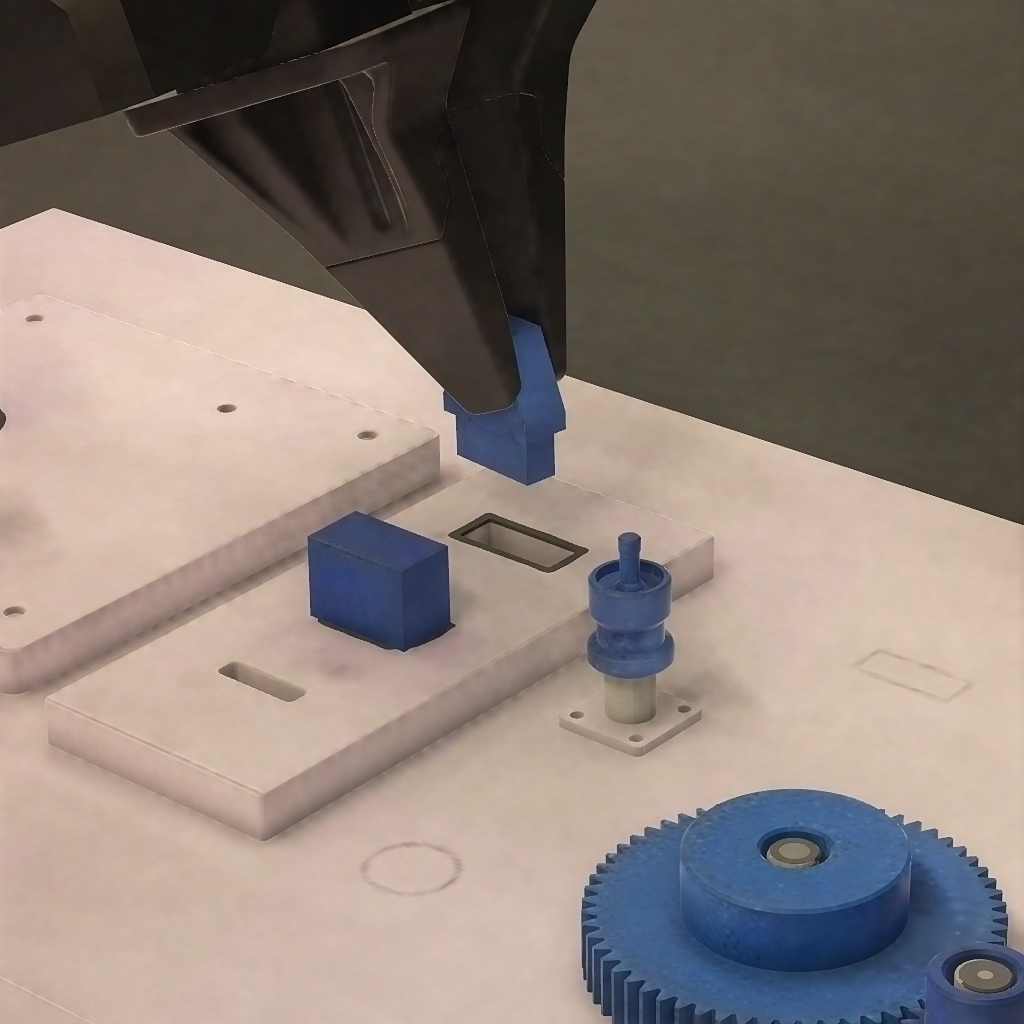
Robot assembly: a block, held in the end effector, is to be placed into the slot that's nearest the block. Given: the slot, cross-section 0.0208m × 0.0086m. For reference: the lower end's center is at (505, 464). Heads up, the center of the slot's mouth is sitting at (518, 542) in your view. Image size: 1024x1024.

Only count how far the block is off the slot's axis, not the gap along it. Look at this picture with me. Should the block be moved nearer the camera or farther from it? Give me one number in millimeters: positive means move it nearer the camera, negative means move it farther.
+2 mm

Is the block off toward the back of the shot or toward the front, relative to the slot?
Toward the back

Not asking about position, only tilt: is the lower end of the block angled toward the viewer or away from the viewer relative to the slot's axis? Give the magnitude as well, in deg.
1° toward

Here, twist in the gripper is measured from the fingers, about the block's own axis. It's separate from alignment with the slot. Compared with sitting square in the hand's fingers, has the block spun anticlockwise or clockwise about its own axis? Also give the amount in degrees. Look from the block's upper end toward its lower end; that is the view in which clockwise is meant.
11° clockwise

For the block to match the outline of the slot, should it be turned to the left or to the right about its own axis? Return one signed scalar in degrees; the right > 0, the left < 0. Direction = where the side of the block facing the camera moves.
8
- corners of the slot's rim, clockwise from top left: (458, 534), (489, 517), (579, 550), (548, 568)
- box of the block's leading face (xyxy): [456, 443, 555, 486]
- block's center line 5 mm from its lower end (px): (505, 438)
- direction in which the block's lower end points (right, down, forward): [0.02, 0.90, 0.43]
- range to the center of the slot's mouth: 65.1 cm
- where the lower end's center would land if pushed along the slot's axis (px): (507, 537)
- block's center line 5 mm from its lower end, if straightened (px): (505, 439)
